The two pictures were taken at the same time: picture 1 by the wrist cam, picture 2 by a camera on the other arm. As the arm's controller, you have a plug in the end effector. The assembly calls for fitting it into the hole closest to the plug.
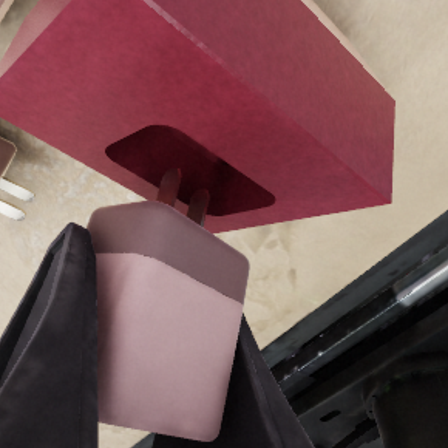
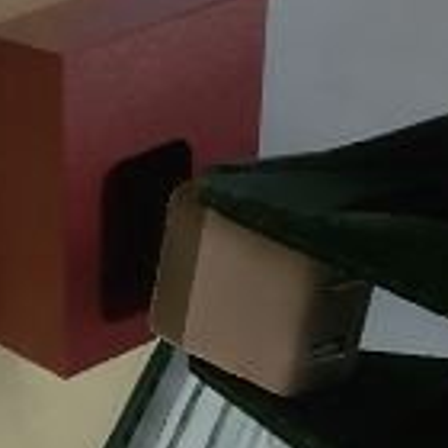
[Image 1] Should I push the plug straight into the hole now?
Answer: Not yet. Twist the plug 9° counterclockwise, as seen from its tail end. Then push it straight in.
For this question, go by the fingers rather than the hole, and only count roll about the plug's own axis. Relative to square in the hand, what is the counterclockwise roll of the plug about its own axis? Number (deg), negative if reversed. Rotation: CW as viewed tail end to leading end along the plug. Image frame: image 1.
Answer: -10
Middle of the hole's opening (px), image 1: [190, 177]
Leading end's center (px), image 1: [188, 180]
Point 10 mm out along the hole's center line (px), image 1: [182, 208]
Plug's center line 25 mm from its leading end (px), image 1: [167, 265]
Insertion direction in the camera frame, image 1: [0.24, -0.86, 0.46]
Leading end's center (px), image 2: [148, 233]
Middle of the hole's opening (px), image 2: [146, 233]
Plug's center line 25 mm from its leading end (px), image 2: [219, 263]
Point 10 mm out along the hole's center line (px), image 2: [173, 244]
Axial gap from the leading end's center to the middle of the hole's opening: 1.1 mm
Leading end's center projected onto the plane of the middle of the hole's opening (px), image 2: [145, 231]
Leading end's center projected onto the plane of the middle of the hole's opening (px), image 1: [189, 176]
